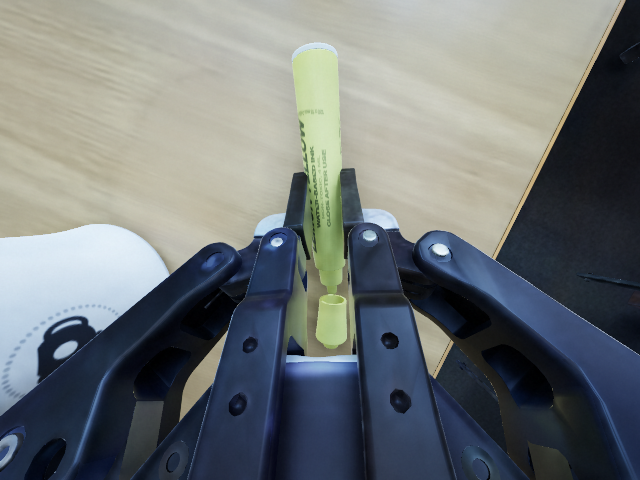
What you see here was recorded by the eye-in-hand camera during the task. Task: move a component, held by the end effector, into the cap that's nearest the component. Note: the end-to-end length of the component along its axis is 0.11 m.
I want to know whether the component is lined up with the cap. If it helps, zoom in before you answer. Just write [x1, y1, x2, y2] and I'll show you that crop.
[290, 220, 390, 320]
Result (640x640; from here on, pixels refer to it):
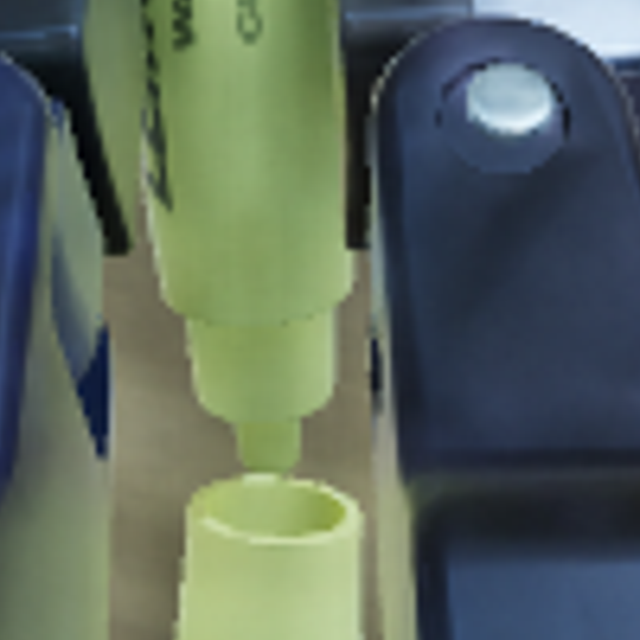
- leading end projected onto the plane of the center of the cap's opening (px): (269, 519)
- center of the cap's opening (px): (274, 507)

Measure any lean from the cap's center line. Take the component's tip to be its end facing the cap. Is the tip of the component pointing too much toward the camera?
No
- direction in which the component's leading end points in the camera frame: [0.08, 0.95, 0.31]
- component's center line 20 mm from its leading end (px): (256, 275)
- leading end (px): (271, 478)
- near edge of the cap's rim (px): (273, 536)
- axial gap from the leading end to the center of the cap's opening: 3.9 mm

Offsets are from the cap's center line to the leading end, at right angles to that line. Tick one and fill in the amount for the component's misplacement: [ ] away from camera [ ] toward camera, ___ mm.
Toward camera, 2.9 mm

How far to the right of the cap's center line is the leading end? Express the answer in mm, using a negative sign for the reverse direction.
-0.4
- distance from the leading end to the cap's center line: 3.0 mm
